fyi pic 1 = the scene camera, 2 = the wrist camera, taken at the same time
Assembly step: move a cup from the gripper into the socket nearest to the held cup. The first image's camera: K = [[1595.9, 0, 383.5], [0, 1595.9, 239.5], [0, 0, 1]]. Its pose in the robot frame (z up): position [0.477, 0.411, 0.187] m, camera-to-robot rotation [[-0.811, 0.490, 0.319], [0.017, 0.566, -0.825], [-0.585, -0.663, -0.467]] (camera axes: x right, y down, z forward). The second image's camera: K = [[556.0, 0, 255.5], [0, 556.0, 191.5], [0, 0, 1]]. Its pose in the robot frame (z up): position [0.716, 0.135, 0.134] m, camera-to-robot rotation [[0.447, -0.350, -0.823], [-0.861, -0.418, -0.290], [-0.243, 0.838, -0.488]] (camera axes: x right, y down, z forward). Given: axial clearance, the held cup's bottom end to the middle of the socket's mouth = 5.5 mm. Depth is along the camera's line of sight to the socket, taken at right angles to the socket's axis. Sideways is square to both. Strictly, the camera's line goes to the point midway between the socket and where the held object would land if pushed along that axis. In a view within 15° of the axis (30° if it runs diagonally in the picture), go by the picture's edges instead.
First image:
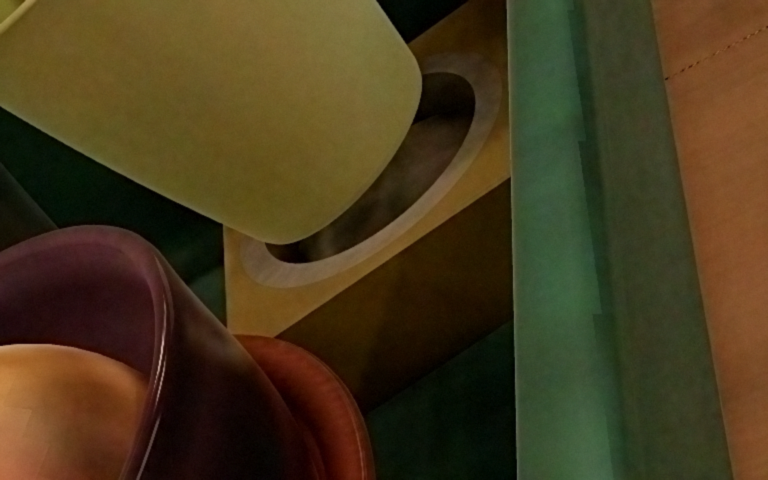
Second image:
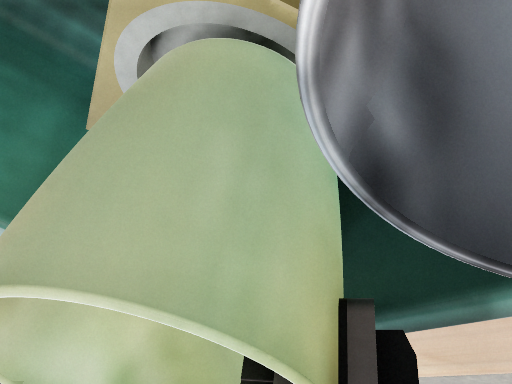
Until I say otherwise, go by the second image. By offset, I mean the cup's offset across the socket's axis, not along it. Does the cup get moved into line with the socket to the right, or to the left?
left

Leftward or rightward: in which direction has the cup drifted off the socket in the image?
Rightward

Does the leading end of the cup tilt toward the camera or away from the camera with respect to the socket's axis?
away

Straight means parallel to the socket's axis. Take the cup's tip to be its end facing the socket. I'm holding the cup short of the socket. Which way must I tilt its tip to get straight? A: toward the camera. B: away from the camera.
A

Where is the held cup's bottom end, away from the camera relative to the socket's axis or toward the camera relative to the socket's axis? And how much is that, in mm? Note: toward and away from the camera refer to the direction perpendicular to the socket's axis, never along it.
toward, 3 mm
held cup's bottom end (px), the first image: (339, 151)
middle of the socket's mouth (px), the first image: (366, 164)
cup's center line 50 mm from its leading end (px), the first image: (173, 11)
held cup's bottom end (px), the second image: (237, 112)
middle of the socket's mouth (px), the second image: (232, 101)
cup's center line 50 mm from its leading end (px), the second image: (188, 258)
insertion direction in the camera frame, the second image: [0.24, -0.84, 0.49]
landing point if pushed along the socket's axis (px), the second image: (242, 98)
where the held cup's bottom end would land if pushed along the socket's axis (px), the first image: (354, 168)

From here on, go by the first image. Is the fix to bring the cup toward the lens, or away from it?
Toward the lens, 3 mm.
